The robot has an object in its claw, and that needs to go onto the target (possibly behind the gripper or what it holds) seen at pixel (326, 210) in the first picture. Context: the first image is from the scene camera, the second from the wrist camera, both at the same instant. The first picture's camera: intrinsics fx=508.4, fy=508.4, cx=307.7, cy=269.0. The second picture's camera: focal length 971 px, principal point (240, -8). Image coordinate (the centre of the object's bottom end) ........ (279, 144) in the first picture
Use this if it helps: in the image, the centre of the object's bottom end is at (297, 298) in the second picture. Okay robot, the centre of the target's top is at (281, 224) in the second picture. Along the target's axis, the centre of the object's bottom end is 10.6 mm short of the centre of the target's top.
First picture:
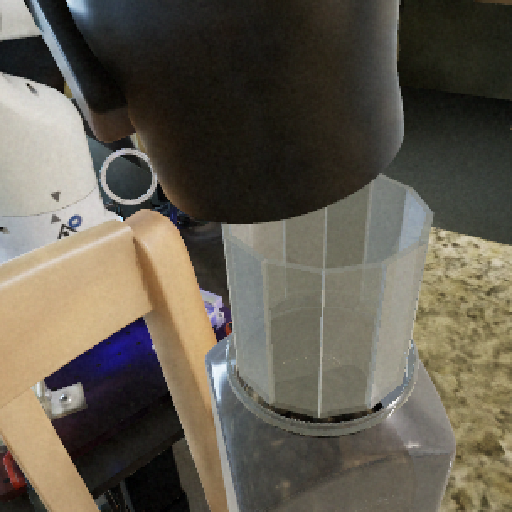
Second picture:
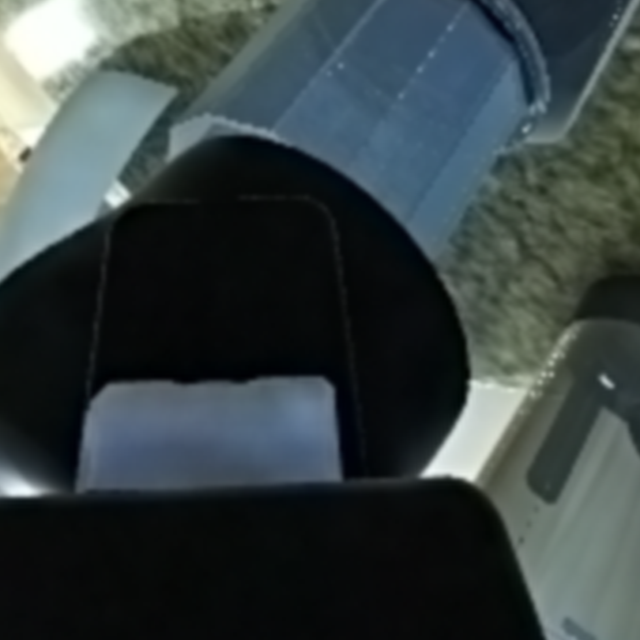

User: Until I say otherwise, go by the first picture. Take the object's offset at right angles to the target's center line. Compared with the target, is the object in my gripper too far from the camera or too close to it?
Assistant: It's too far from the camera.
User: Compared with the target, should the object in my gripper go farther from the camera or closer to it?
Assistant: It should go closer to the camera.
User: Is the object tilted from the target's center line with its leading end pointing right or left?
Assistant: Right
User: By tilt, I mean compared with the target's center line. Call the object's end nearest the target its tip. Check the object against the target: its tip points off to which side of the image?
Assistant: Right
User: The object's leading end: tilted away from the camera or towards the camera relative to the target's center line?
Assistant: Away
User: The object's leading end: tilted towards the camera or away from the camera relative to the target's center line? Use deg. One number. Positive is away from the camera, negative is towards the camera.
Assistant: 8
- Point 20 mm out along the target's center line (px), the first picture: (329, 105)
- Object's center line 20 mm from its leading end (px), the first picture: (250, 36)
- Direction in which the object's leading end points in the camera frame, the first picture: [0.20, 0.70, 0.68]
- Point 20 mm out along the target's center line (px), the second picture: (195, 339)
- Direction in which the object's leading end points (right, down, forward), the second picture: [0.60, -0.39, 0.70]
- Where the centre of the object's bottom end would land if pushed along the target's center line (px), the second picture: (340, 235)
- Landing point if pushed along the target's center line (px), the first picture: (280, 194)
